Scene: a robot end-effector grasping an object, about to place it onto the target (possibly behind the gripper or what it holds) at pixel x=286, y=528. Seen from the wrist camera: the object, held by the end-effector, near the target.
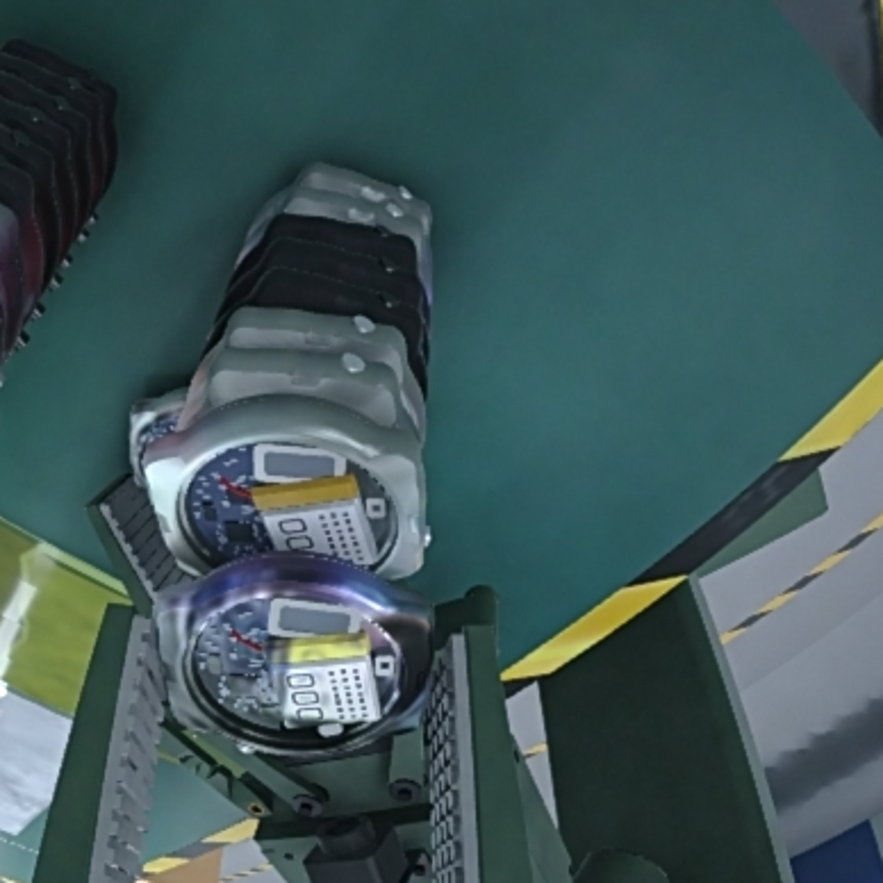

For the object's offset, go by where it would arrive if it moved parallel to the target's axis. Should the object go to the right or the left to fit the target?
It should go to the left.

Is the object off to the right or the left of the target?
It's off to the right.
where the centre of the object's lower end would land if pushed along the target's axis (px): (301, 599)
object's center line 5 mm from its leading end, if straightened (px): (294, 667)
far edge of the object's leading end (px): (287, 721)

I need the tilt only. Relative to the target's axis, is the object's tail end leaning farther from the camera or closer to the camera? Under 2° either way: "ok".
closer

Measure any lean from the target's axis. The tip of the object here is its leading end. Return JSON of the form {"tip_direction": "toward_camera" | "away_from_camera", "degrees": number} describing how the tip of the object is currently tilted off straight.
{"tip_direction": "away_from_camera", "degrees": 14}
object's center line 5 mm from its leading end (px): (295, 663)

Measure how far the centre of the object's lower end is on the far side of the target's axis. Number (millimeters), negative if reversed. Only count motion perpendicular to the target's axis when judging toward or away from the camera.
19

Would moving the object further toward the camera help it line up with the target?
Yes

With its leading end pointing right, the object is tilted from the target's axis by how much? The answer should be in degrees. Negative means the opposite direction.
-1
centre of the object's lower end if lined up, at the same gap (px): (280, 575)
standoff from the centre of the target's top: 10 mm
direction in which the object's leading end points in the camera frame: [-0.02, -0.34, 0.94]
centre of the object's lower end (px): (296, 644)
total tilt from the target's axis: 14°
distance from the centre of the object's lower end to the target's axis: 20 mm
